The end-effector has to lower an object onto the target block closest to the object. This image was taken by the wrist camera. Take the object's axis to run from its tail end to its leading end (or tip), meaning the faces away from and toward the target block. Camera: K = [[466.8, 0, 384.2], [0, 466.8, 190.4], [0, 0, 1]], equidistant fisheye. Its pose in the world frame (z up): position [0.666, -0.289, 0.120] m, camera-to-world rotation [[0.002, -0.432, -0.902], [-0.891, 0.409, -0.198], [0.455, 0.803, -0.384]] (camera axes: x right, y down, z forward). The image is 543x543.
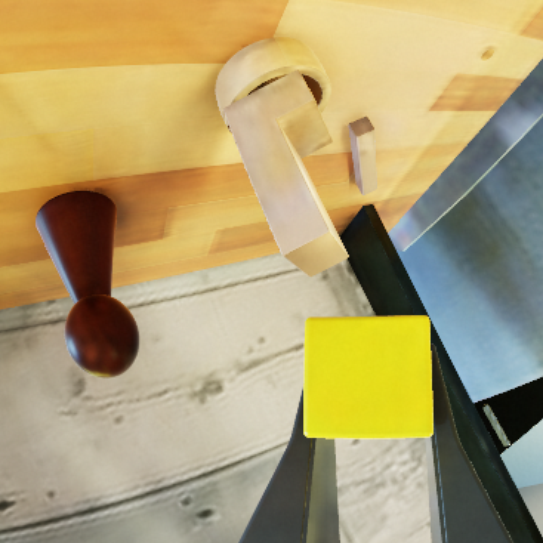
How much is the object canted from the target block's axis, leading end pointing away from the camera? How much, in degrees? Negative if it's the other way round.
1
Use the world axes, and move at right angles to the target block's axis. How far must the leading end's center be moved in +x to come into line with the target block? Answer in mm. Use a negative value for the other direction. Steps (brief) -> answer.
Move right ≈ -4.3 mm, along [0.03, -1.00, 0.00]
Move away from the camera ≈ -0.4 mm, along [-1.00, -0.03, 0.00]
x: -4.3 × 0.03 + -0.4 × -1.0 = 0.3 mm
Answer: 0.3
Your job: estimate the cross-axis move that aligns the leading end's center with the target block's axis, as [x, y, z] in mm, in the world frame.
[0.2, 4.3, 0.0]
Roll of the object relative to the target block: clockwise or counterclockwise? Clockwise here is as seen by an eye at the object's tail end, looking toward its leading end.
Clockwise
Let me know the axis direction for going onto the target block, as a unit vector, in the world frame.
[0.00, 0.00, -1.00]
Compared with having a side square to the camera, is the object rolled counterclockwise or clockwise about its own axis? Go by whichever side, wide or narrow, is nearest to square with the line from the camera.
Counterclockwise
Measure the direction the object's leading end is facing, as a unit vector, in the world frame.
[0.00, -0.44, -0.90]
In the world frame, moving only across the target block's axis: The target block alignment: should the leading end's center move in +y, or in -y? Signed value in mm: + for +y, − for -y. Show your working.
Move right ≈ -4.3 mm, along [0.03, -1.00, 0.00]
Move away from the camera ≈ -0.4 mm, along [-1.00, -0.03, 0.00]
y: -4.3 × -1.0 + -0.4 × -0.03 = 4.3 mm
Answer: 4.3
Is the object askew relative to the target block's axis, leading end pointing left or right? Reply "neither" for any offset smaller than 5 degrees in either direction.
Right
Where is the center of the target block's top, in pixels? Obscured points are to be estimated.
[320, 257]
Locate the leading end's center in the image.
[374, 333]
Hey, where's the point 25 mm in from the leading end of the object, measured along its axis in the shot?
[375, 419]
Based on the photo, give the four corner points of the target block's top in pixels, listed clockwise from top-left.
[282, 256], [331, 231], [351, 256], [311, 278]
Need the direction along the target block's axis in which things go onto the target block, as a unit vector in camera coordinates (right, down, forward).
[-0.45, -0.80, 0.38]
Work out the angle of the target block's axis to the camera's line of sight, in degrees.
71 degrees
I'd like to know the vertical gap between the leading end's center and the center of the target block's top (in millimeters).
28.4 mm
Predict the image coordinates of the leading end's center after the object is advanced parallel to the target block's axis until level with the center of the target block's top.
[332, 251]
